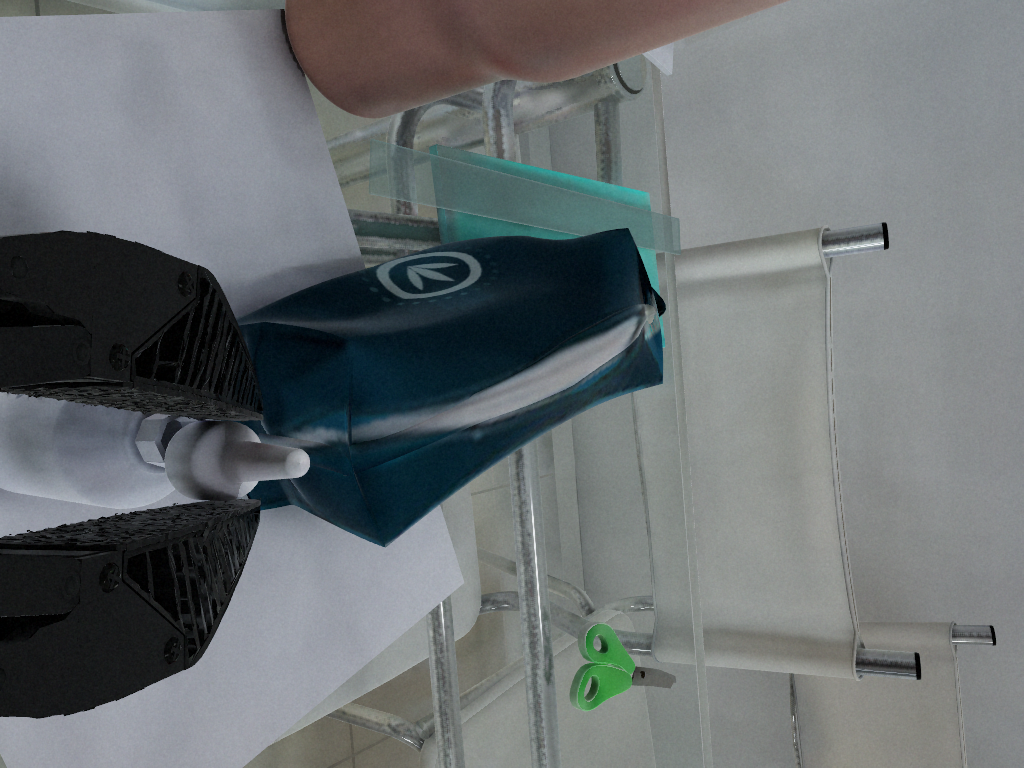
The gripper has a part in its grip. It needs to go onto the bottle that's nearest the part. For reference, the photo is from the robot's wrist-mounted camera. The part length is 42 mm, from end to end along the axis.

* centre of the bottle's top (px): (184, 439)
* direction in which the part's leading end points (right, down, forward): [-0.75, 0.05, 0.66]
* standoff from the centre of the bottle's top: 3.6 mm
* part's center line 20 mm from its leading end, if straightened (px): (243, 462)
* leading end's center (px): (201, 459)
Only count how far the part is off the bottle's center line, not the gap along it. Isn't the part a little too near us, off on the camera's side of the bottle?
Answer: No
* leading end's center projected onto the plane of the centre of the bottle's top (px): (194, 459)
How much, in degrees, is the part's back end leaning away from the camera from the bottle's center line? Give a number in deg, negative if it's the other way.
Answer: 1
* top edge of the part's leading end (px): (204, 420)
